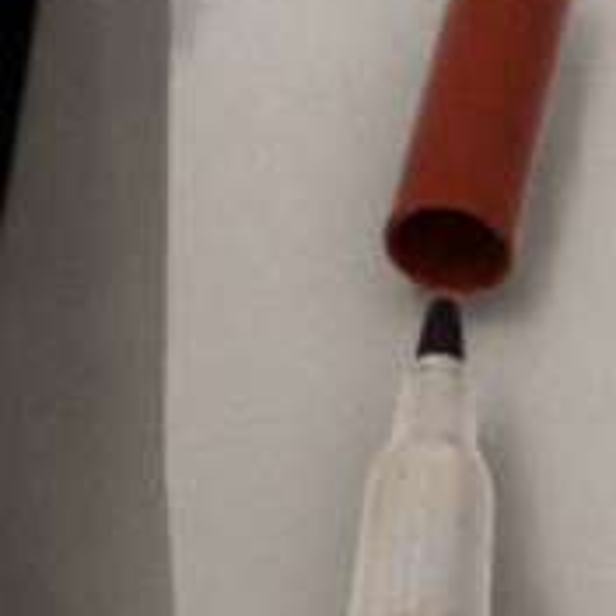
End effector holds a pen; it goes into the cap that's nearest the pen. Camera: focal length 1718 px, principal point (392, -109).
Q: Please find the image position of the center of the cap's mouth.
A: (447, 250)

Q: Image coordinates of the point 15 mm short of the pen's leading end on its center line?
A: (431, 469)

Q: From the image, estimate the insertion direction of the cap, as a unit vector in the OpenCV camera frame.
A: [0.21, -0.57, 0.79]

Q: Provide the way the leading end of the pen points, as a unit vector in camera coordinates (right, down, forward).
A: [0.08, -0.55, 0.83]

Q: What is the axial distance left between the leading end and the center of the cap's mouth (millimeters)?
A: 12.4

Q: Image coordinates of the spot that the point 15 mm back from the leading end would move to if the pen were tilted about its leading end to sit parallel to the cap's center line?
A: (402, 472)

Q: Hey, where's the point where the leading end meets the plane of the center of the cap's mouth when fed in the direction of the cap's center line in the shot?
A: (473, 178)

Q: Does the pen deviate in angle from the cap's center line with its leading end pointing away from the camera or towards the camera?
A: away

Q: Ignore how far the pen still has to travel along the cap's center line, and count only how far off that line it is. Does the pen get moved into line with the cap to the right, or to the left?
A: left

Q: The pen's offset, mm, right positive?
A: 0.7 mm

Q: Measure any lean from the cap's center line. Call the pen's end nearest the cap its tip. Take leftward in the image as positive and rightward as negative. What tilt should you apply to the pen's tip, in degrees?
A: -7°

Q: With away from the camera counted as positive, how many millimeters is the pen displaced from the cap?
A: -8.9 mm

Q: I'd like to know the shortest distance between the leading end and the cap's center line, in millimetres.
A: 8.9
